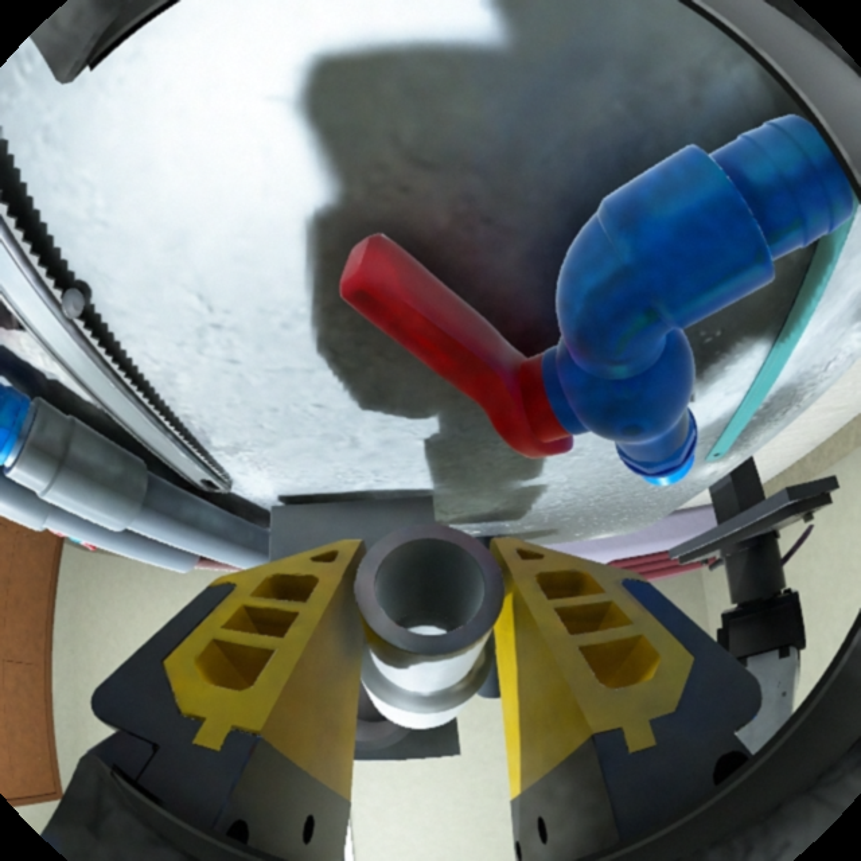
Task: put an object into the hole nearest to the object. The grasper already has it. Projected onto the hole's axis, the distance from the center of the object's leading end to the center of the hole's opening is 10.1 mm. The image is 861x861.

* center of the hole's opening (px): (360, 696)
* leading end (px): (420, 678)
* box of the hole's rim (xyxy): [311, 648, 411, 741]
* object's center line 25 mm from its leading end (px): (422, 662)
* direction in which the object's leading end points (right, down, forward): [-0.05, 0.76, 0.64]
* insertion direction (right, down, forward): [-0.01, 0.48, 0.88]
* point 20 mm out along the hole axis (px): (351, 705)
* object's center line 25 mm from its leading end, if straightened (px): (419, 689)
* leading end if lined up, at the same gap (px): (356, 700)
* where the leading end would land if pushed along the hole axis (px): (420, 675)
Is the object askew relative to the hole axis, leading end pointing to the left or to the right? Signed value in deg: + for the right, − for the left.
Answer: -2
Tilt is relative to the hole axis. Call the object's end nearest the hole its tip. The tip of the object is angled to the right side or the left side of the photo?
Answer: It is angled to the left side.
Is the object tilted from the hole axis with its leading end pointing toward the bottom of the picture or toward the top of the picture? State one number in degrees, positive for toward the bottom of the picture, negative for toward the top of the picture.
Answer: 22
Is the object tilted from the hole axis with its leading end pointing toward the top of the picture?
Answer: no
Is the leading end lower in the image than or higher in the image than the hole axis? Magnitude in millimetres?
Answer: higher, 10.3 mm
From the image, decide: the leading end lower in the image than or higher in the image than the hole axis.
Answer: higher
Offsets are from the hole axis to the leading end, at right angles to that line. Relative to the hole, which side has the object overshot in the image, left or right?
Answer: Right
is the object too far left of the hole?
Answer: no
